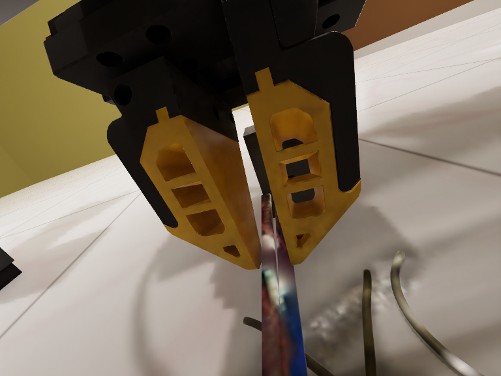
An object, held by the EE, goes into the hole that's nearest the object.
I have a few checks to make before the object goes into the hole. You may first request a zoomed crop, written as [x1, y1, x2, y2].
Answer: [230, 140, 340, 250]
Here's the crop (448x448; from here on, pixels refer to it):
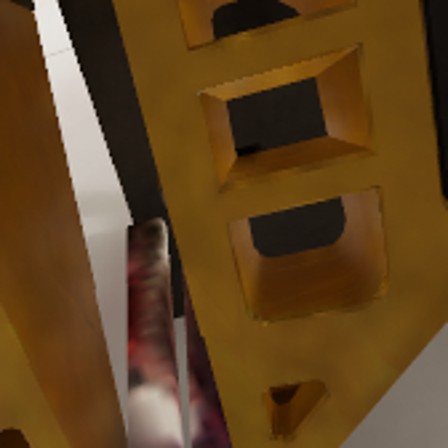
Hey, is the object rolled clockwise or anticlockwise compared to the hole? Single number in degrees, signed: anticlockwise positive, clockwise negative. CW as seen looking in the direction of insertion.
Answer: 1
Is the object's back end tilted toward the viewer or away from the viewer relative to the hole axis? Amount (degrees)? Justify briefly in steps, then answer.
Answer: Leading end at (172, 222)
30 mm back along its center line: (182, 355)
If it were straight, that would be at (195, 335)
The difference has a component of 17.6 px away from the viewer
At about 6.83 px/mm, that's 17.6 / 6.83 = 2.6 mm
Its back end leans asin(2.6 / 30) = 5° that way, so its leading end points toward the viewer
Answer: 5° away
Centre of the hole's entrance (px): (214, 176)
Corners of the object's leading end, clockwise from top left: (124, 225), (216, 202), (221, 218), (130, 241)
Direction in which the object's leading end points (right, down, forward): [0.06, -0.52, 0.85]
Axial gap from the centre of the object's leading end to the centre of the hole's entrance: 11.2 mm
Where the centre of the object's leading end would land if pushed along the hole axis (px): (166, 191)
